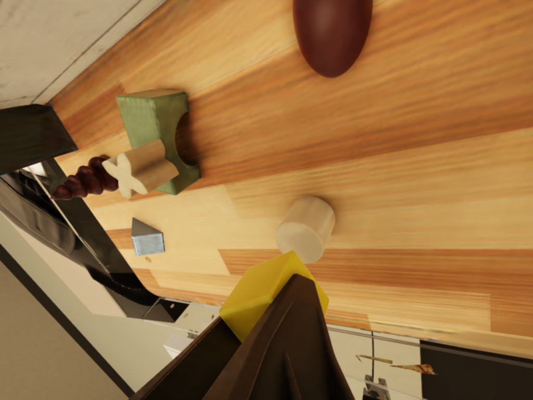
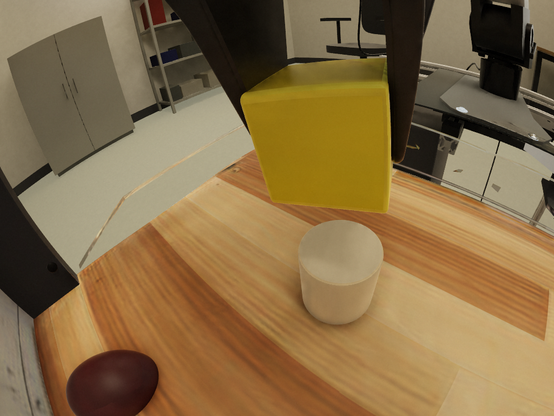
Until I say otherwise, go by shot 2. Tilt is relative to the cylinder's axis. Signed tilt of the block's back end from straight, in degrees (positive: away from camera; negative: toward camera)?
-2°
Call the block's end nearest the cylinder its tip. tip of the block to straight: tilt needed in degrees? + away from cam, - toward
-2°
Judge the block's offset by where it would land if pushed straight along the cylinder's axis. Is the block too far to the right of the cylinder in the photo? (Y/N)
N
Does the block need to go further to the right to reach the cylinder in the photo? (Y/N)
Y
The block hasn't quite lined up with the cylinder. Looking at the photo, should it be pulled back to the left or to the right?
It should be pulled back to the right.
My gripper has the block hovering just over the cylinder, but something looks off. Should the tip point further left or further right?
Further left.
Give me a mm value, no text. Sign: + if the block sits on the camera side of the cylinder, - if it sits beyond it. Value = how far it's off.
-3.7
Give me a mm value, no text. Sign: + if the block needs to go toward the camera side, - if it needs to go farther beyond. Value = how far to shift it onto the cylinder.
3.7
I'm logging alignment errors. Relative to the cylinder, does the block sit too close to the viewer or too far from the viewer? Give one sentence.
It sits too far from the viewer.
